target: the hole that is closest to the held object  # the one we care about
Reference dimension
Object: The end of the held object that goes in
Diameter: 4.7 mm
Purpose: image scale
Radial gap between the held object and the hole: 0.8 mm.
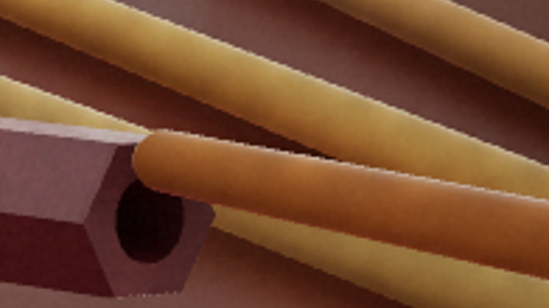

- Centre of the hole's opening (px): [149, 218]
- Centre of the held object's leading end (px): [149, 157]
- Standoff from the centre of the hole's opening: 2.1 mm
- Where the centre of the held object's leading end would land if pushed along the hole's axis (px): [129, 155]

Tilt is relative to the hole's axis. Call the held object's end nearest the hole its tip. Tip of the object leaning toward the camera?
No

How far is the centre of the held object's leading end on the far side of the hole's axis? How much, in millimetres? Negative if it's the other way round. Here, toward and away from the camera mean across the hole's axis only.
-2.7

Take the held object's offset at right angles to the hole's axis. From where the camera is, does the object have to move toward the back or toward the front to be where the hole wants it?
back
